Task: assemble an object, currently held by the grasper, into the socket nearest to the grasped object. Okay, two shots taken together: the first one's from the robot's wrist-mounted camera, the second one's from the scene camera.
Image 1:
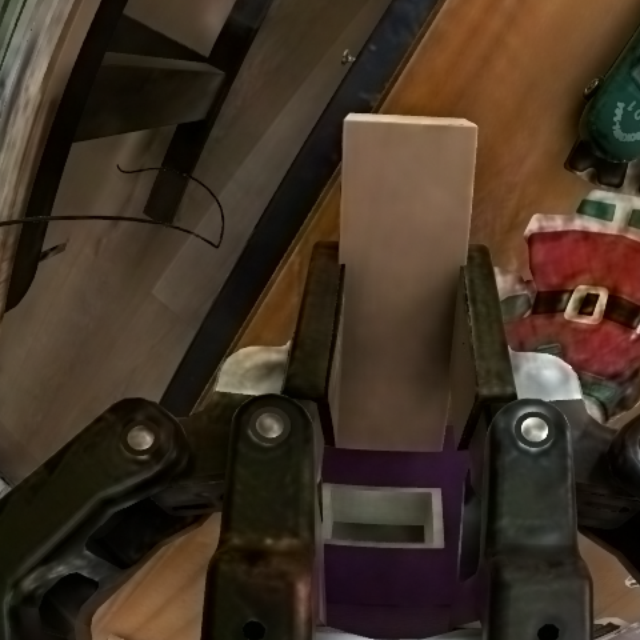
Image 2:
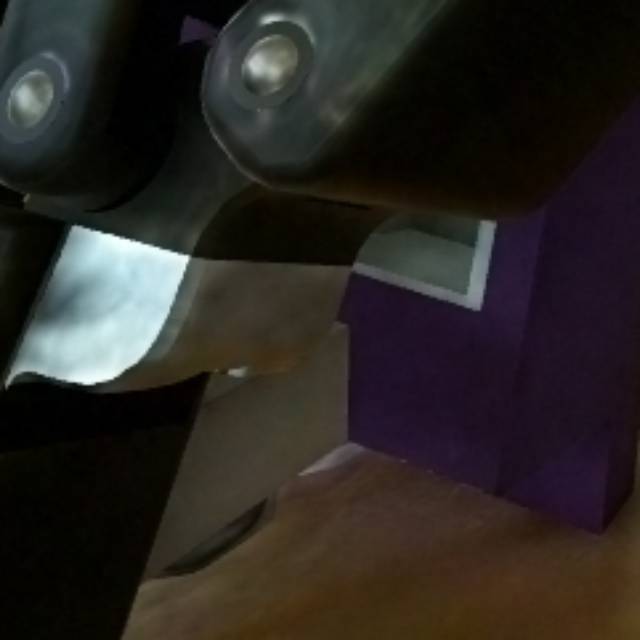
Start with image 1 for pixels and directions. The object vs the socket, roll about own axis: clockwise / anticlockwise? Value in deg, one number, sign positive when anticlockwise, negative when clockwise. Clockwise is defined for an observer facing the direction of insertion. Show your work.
Across its leading end, its midline runs from [337, 428] to [439, 432]
Matched to the socket, that would run from [337, 428] to [439, 433]
So it's rolled about 1° anticlockwise
So: 1

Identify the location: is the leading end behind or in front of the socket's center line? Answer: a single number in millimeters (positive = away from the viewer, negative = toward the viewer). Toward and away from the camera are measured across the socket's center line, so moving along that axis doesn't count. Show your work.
Image 1: leading end at [388, 431], socket at [380, 516]
Image 2: leading end at [266, 354], socket at [398, 215]
Let g be the gap along the axis, d the offset away from image 1's camera, and s the offset to the right in image 1
s ≈ 0.1 mm
In image 1 it looks 21.5 mm out along the axis: 0.48 g + 0.88 d = 21.5
In image 2 it looks 13.2 mm across the axis (down is positive): 0.91 d - 0.42 s = 13.2
Solving: g = 18.1 mm, d = 14.6 mm
So: 14.6

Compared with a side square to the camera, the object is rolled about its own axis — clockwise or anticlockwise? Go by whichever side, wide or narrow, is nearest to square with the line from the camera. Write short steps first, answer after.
Across its leading end, its midline runs from [337, 428] to [439, 432]
Square to the camera, that would run from [337, 427] to [439, 434]
So it's rolled about 3° anticlockwise
So: anticlockwise

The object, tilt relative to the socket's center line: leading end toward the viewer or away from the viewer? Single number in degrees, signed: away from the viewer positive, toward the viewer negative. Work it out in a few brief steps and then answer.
If it were straight, the object would be seen about 39° from end-on
It's seen about 49° from end-on
Its rear end leans 49 - 39 = 10° away from the viewer, so its leading end points toward the viewer
So: -10
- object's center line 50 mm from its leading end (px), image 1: [402, 241]
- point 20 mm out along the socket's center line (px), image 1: [384, 474]
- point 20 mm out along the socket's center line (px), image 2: [278, 238]
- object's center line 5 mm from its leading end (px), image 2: [229, 374]
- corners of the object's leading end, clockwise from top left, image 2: [188, 271], [351, 324], [348, 441], [189, 382]
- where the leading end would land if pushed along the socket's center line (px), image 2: [376, 318]
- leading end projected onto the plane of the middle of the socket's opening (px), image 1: [385, 471]
